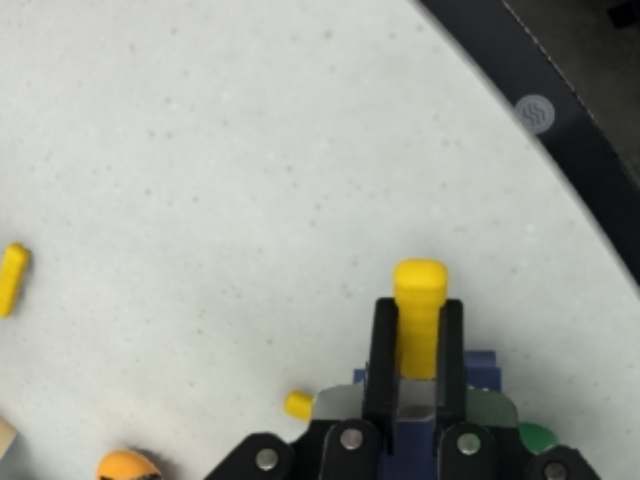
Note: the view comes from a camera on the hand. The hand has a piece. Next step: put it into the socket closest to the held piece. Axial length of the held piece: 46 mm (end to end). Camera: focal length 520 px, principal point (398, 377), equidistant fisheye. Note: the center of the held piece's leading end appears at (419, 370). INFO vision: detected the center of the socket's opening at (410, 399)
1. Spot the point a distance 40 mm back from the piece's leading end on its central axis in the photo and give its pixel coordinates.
(421, 282)

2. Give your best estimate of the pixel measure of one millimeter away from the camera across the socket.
3.0

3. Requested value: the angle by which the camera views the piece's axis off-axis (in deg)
34°

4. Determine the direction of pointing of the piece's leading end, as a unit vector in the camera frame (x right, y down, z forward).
[0.02, 0.55, 0.84]

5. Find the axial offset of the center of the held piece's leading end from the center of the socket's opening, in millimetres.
4 mm

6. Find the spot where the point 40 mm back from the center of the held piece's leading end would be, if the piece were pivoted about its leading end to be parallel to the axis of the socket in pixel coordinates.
(400, 312)

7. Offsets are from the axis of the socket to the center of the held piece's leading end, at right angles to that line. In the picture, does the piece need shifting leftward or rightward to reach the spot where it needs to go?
It needs shifting leftward.

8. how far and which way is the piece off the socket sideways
6 mm right

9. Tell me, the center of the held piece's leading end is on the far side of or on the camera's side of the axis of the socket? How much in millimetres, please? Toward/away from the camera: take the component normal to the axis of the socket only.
Far side, 7 mm

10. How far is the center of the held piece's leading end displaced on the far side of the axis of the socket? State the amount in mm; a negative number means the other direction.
7

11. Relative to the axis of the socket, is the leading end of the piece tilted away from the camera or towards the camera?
Towards

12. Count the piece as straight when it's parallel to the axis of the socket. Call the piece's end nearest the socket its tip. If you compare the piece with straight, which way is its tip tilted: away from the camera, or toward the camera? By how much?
Toward the camera, 10 degrees

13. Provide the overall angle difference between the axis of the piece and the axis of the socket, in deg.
15°
